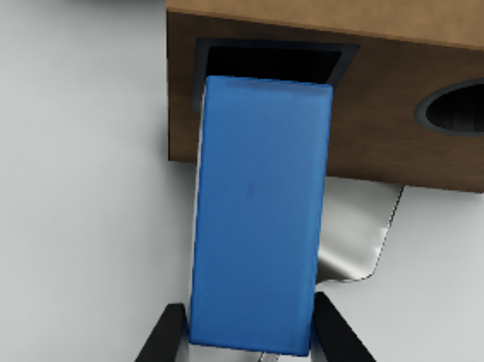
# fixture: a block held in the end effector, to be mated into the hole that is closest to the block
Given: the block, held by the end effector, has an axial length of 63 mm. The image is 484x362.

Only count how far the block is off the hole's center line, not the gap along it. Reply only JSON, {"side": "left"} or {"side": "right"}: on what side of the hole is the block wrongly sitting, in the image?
{"side": "left"}

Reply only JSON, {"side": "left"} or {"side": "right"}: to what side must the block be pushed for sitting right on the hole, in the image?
{"side": "right"}

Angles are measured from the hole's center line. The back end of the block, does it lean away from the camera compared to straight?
Yes

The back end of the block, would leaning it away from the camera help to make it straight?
No

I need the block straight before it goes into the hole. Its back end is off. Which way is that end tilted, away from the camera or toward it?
Away from the camera.

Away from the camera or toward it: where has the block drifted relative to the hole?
Toward it

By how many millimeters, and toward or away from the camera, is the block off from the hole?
3.0 mm toward the camera.

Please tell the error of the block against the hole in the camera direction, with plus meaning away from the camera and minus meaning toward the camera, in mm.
-3.0 mm
